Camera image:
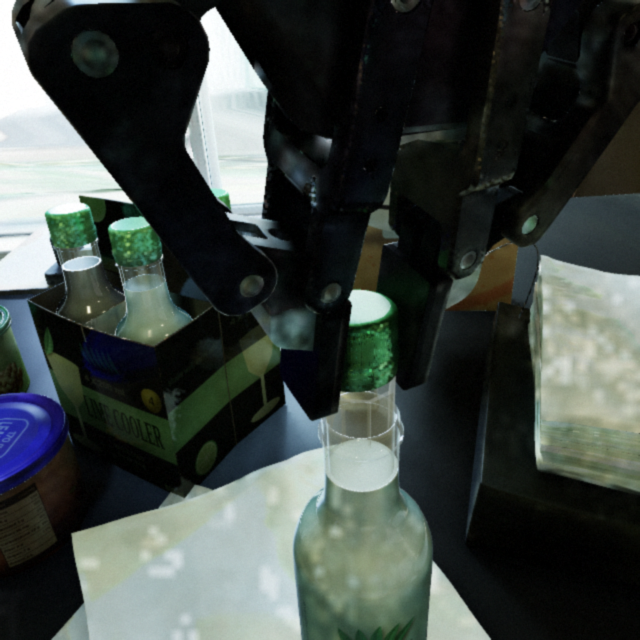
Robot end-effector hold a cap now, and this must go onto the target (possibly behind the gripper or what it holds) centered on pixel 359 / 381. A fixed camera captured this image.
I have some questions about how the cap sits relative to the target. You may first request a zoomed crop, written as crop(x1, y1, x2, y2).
crop(290, 260, 460, 430)
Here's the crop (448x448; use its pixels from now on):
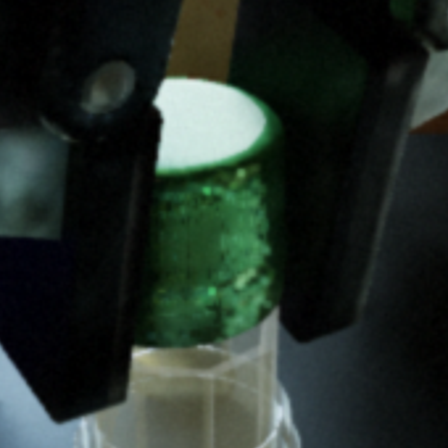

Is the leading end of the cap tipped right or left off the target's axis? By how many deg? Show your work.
Leading end at (168, 284)
10 mm back along its center line: (166, 204)
If it were straight, that would be at (166, 205)
The difference has a component of 0.3 px left
At about 9.44 px/mm, that's 0.3 / 9.44 = 0.0 mm
Its rear end leans asin(0.0 / 10) = 0° that way
=> 0°

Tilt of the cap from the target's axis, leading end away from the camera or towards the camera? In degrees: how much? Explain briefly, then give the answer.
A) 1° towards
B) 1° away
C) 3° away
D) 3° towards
If it were straight, the cap would be seen about 56° from end-on
It's seen about 57° from end-on
Its rear end leans 57 - 56 = 1° away from the camera, so its leading end points towards the camera
=> A

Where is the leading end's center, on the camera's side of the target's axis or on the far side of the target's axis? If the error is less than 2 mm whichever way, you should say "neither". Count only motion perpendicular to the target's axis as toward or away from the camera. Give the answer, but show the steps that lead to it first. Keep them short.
Leading end at (168, 284), target at (183, 320)
Gap along the axis ≈ 2.1 mm
Pushed straight on, it lands at (168, 300)
Its miss has a component of 20.2 px away from the camera
Scale that way ≈ 5.31 px/mm
Offset = 20.2 / 5.31 = 3.8 mm
=> Far side
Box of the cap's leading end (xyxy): [53, 226, 284, 351]
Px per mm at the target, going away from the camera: 5.4
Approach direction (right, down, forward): [0.04, 0.87, 0.49]
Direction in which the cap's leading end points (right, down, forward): [0.05, 0.89, 0.46]
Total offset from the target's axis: 4.1 mm
